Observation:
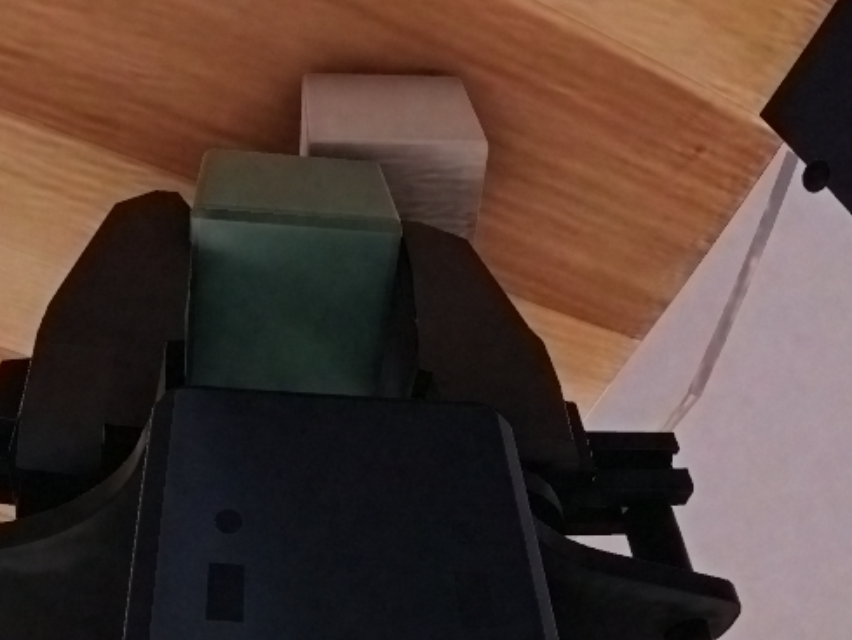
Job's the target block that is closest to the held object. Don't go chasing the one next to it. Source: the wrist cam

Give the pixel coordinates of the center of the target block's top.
[393, 218]
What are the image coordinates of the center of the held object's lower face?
[284, 237]
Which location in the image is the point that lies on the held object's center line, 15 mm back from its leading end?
[287, 274]
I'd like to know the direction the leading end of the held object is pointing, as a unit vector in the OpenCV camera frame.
[-0.07, -0.33, 0.94]
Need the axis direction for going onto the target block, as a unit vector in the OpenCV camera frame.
[-0.05, -0.51, 0.86]
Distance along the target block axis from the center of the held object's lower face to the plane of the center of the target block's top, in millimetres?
3 mm
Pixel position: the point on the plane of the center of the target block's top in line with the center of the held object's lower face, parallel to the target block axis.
[284, 227]
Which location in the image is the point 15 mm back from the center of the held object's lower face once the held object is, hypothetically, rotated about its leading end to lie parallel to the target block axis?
[285, 291]
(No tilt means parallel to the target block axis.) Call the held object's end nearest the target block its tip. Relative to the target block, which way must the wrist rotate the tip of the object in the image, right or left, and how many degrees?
Right, 2 degrees
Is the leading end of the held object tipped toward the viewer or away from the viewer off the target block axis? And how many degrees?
11° away
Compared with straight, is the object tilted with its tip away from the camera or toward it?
It's tilted with its tip away from the camera.
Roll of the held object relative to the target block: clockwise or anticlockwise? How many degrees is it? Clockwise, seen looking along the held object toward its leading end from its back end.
4° clockwise
